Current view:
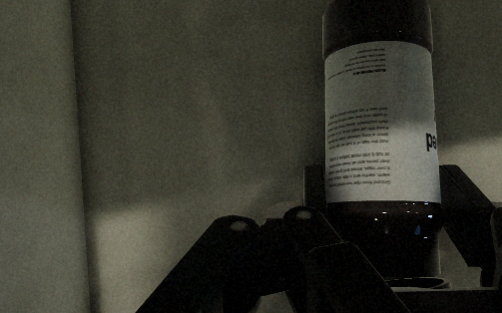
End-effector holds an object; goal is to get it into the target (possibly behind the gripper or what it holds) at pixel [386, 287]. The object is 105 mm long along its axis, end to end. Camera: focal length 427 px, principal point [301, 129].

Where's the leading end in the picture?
[384, 271]
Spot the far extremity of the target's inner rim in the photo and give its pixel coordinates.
[385, 281]
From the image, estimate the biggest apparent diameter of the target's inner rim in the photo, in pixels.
113 px
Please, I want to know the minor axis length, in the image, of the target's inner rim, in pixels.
15 px
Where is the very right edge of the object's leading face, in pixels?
[440, 272]
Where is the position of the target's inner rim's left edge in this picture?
[330, 294]
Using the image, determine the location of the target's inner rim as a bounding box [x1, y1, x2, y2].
[331, 278, 443, 298]
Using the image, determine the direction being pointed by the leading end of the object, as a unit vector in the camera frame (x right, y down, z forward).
[-0.01, 0.97, -0.23]
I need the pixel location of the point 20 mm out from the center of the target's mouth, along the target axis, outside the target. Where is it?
[376, 230]
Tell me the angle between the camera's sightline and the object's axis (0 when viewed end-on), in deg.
85°
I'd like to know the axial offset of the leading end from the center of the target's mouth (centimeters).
0.5 cm
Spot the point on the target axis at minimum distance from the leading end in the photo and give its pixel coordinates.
[383, 272]
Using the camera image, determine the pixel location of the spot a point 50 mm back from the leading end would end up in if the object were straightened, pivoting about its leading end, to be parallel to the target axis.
[361, 140]
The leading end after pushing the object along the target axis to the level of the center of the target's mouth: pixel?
[387, 286]
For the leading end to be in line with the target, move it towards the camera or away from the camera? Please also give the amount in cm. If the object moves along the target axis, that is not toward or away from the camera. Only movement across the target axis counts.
Can't tell exactly from this view: probably between 1.2 cm towards and 0.0 cm. A closer look or another angle would help.
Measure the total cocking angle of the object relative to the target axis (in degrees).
8°
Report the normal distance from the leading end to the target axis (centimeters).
0.2 cm
